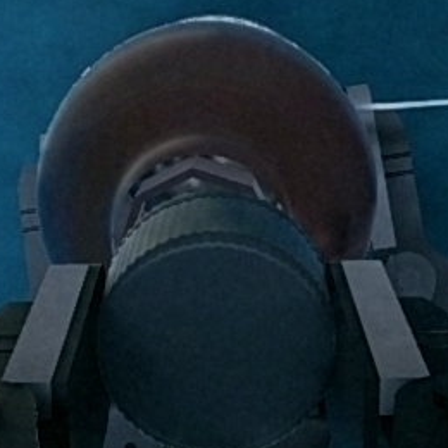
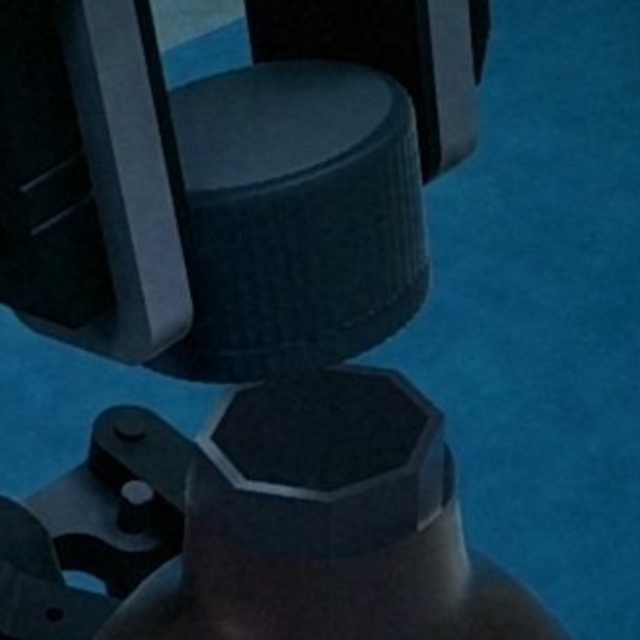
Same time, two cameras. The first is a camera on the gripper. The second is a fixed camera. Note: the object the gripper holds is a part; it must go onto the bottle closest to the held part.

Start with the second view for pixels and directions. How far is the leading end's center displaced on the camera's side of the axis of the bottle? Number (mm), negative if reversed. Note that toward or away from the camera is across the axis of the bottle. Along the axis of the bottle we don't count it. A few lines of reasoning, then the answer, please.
Leading end at [271, 305], bottle at [317, 428]
Gap along the axis ≈ 14.6 mm
Pushed straight on, it lands at [276, 428]
Its miss has a component of 2.6 px further from the camera
Scale that way ≈ 5.88 px/mm
Offset = 2.6 / 5.88 = 0.4 mm
So: -0.4
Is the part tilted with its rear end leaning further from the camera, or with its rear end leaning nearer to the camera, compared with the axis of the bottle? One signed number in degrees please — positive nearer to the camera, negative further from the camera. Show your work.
Leading end at [271, 305]
10 mm back along its center line: [258, 210]
If it were straight, that would be at [267, 214]
The difference has a component of 4.9 px further from the camera
At about 5.57 px/mm, that's 4.9 / 5.57 = 0.9 mm
Its rear end leans asin(0.9 / 10) = 5° that way, so its leading end points nearer to the camera
So: -5
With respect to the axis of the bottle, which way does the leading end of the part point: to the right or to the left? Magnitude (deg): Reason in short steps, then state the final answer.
Leading end at [271, 305]
10 mm back along its center line: [258, 210]
If it were straight, that would be at [267, 214]
The difference has a component of 9.4 px to the left
At about 10.95 px/mm, that's 9.4 / 10.95 = 0.9 mm
Its rear end leans asin(0.9 / 10) = 5° that way, so its leading end points to the right
So: 5° right
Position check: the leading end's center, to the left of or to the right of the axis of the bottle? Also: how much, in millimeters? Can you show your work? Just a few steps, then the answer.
Leading end at [271, 305], bottle at [317, 428]
Gap along the axis ≈ 14.6 mm
Pushed straight on, it lands at [276, 428]
Its miss has a component of 41.5 px to the left
Scale that way ≈ 10.2 px/mm
Offset = 41.5 / 10.2 = 4.1 mm
So: 4.1 mm left
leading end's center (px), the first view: [216, 294]
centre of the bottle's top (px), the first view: [199, 249]
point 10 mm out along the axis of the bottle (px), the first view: [198, 264]
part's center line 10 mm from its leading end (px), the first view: [216, 322]
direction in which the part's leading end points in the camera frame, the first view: [0.02, -0.22, 0.97]
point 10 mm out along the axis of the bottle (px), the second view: [315, 344]
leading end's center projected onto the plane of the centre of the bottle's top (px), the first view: [217, 270]
